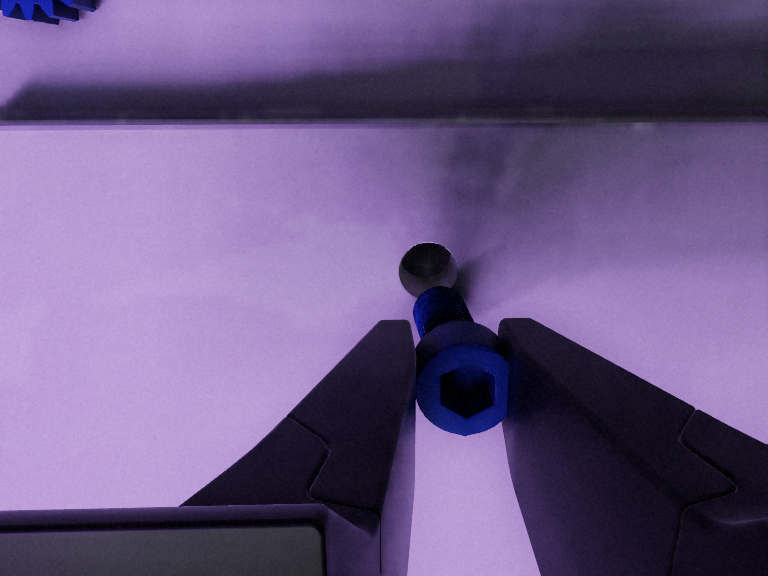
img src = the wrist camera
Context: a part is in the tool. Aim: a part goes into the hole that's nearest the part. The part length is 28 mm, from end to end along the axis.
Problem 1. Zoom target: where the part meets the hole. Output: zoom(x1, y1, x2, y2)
zoom(320, 220, 570, 470)
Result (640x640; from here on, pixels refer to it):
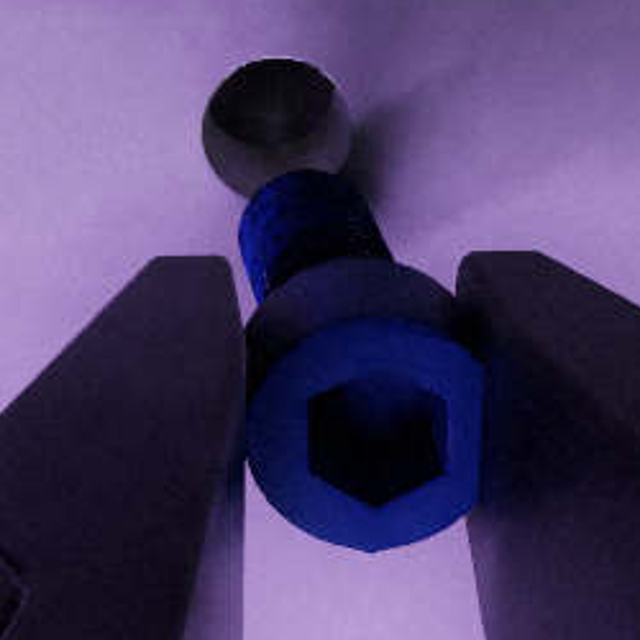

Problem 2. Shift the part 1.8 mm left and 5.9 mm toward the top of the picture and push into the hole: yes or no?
No. Swing the part's back end 5° toward the top of the picture, pivoting on its leading end. Then make that move, and push it straight in.

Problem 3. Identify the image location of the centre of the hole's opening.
[276, 131]

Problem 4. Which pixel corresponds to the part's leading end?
[305, 229]

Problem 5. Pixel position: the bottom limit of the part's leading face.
[303, 292]

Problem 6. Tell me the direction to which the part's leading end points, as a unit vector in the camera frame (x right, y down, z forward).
[-0.02, -0.33, 0.94]

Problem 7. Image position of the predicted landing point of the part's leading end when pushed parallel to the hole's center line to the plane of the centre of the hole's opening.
[304, 224]

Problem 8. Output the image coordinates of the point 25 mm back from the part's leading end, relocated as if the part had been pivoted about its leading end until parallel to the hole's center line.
[332, 368]
